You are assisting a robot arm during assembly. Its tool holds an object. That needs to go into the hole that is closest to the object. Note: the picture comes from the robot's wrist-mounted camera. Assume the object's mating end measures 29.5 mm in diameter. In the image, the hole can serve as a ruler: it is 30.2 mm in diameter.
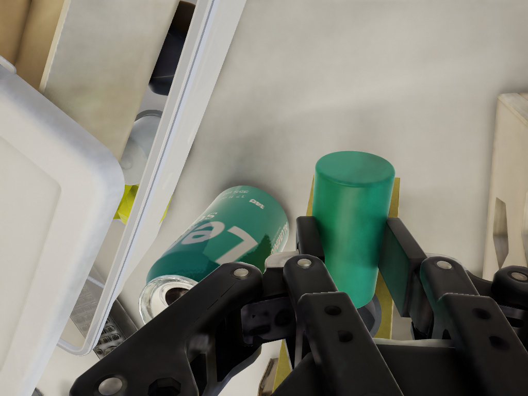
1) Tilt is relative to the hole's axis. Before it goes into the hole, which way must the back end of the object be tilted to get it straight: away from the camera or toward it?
The back end must be tilted 24° toward the camera.

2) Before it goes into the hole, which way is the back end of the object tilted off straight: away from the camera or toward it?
The back end is tilted 24° away from the camera.

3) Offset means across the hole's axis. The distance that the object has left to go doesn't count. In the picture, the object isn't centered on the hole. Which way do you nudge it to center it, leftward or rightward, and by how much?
Leftward, 2.0 mm

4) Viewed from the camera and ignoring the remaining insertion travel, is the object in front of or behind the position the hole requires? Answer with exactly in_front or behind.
behind

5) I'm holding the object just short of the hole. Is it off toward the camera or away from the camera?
It's off away from the camera.

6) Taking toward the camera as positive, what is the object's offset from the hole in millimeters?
-5.0 mm

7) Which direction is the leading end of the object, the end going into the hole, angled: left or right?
left

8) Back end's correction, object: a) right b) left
b

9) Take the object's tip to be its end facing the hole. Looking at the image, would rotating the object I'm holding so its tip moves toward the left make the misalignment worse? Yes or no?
Yes
